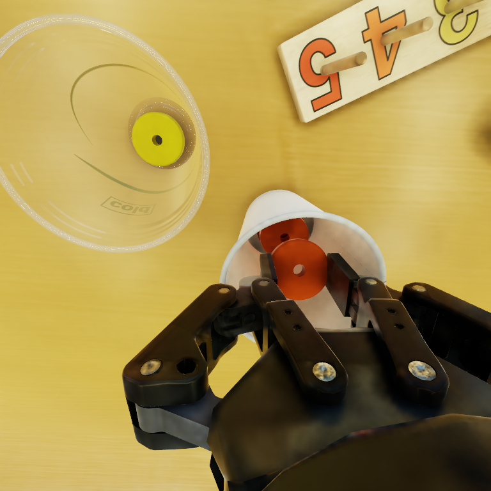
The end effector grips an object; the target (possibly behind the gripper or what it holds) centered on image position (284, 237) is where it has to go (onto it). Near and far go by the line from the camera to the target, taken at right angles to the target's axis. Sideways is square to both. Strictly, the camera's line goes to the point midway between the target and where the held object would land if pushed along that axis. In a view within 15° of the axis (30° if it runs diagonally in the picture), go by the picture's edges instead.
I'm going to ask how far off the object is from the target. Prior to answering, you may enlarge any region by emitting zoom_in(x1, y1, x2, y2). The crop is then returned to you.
zoom_in(220, 170, 360, 310)
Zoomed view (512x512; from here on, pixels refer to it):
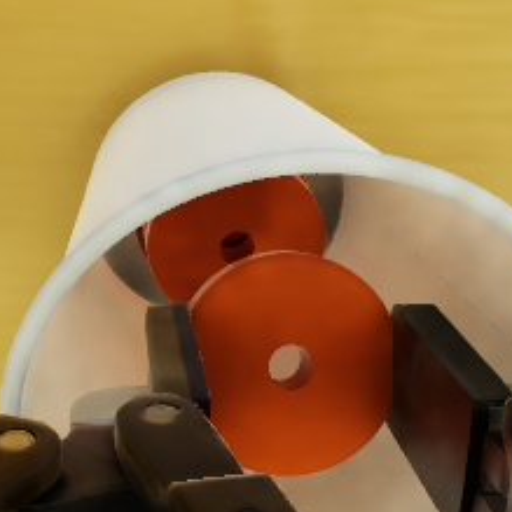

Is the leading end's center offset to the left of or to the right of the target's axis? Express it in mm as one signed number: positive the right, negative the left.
0.1

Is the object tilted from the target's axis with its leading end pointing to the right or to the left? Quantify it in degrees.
9 deg left

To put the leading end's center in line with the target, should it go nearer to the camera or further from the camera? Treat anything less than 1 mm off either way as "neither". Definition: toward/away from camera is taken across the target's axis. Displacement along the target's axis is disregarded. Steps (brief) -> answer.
Leading end at (279, 358), target at (237, 248)
Gap along the axis ≈ 41.4 mm
Pushed straight on, it lands at (243, 263)
Its miss has a component of 15.9 px further from the camera
Scale that way ≈ 4.27 px/mm
Offset = 15.9 / 4.27 = 3.7 mm
Final answer: nearer

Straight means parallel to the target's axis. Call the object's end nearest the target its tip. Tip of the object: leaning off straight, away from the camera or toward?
Away

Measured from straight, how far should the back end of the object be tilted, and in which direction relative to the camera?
19°, away from the camera
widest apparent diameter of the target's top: 180 px
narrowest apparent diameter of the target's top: 160 px
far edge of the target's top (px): (264, 321)
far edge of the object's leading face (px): (321, 455)
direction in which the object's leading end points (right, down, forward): [-0.03, -0.07, 1.00]
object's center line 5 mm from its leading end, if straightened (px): (284, 373)
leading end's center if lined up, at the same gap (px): (272, 341)
